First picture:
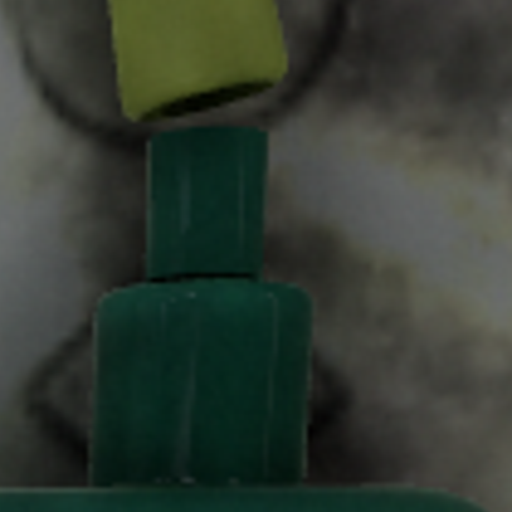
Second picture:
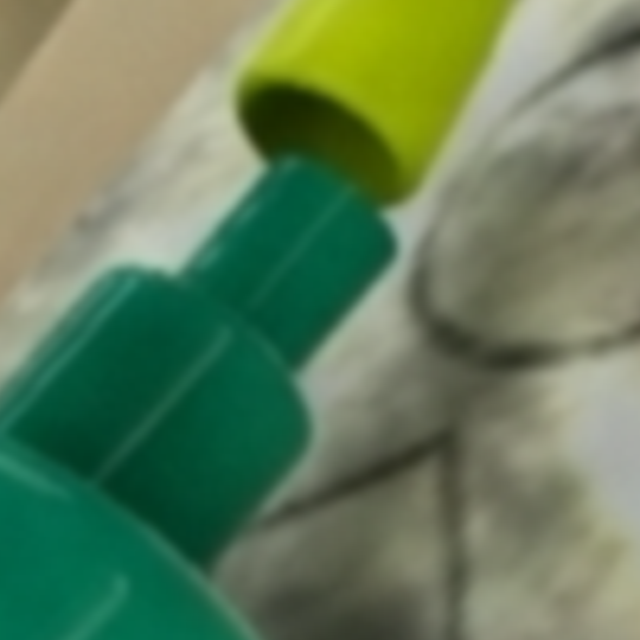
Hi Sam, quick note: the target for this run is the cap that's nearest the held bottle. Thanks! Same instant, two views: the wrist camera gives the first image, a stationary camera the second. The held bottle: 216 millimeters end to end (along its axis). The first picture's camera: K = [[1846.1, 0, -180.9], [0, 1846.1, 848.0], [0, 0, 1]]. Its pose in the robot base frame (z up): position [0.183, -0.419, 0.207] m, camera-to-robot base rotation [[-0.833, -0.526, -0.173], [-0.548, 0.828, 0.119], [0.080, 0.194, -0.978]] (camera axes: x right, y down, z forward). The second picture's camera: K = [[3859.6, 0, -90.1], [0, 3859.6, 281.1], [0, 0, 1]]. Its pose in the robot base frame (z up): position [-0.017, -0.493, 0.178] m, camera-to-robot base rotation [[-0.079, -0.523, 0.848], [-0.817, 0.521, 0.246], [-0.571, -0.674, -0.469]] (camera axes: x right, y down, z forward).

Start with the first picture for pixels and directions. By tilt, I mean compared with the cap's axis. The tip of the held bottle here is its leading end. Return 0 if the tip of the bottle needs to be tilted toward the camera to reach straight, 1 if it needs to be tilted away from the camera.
0
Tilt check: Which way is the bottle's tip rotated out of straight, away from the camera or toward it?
The tip is rotated 4° away from the camera.
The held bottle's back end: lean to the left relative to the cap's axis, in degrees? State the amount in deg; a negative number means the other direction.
12
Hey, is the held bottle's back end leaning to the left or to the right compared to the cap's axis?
left
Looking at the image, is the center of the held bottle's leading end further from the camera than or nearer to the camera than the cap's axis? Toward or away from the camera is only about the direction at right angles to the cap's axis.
further
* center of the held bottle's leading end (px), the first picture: [208, 137]
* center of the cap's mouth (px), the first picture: [206, 100]
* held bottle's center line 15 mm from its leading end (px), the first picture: [201, 348]
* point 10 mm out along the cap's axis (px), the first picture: [229, 242]
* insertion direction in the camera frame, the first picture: [-0.21, -0.95, -0.21]
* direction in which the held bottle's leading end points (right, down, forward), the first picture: [0.00, -0.98, -0.19]
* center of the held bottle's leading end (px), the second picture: [336, 208]
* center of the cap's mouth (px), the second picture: [320, 145]
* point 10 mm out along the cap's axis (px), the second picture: [234, 279]
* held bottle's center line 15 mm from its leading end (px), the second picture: [167, 406]
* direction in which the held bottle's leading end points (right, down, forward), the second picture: [0.64, -0.72, 0.27]
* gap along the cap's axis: 2 mm
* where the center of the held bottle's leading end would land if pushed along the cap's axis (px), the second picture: [354, 179]
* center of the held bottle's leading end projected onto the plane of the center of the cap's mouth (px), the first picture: [203, 106]
